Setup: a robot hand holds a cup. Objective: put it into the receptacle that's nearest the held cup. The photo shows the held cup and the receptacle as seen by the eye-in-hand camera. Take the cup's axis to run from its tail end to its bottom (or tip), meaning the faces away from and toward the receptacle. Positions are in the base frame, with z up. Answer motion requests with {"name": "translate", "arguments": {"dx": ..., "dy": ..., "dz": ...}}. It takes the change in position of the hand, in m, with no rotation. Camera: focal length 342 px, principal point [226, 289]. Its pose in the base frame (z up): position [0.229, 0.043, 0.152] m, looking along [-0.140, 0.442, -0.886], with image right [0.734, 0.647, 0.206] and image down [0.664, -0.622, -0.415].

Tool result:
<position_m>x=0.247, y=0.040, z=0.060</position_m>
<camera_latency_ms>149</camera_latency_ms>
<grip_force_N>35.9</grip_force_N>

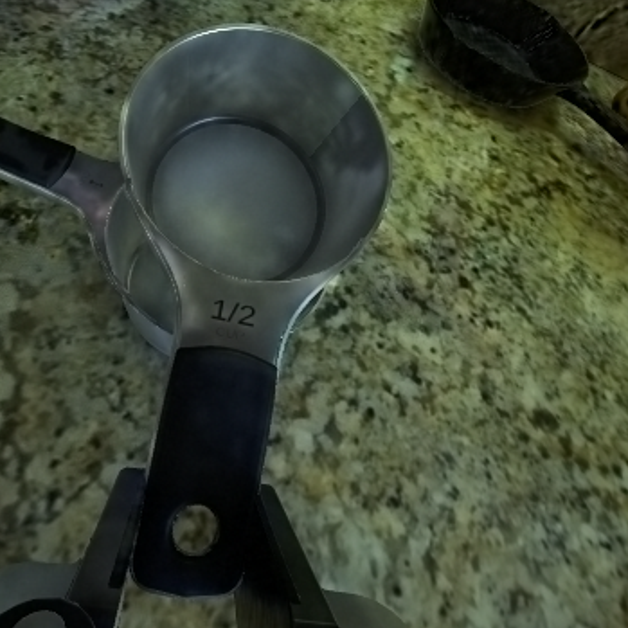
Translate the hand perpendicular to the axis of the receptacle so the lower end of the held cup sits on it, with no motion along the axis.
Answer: {"name": "translate", "arguments": {"dx": 0.002, "dy": -0.006, "dz": 0.000}}
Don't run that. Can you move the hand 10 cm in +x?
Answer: {"name": "translate", "arguments": {"dx": 0.100, "dy": 0.000, "dz": 0.000}}
